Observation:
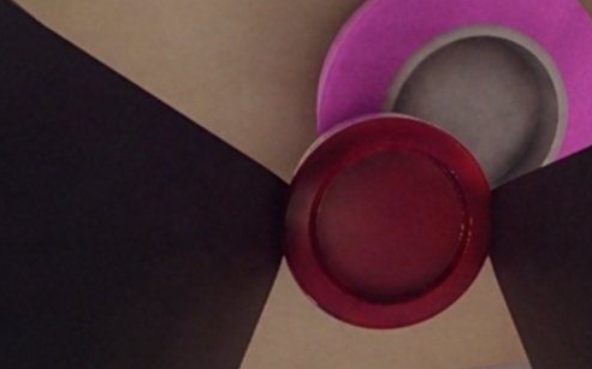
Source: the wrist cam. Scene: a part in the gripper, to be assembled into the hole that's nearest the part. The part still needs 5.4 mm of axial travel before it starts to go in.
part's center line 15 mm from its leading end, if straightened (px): (395, 237)
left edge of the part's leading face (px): (287, 213)
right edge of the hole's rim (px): (558, 121)
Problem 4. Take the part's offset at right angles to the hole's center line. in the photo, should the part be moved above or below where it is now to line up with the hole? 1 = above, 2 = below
1
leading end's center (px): (383, 204)
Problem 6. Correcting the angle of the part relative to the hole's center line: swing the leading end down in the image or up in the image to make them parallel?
up
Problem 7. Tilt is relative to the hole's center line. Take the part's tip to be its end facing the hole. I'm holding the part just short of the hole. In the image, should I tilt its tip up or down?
Up
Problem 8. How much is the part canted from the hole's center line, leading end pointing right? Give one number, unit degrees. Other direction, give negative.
3
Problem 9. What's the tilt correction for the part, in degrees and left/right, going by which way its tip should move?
3° left
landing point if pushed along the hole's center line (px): (379, 195)
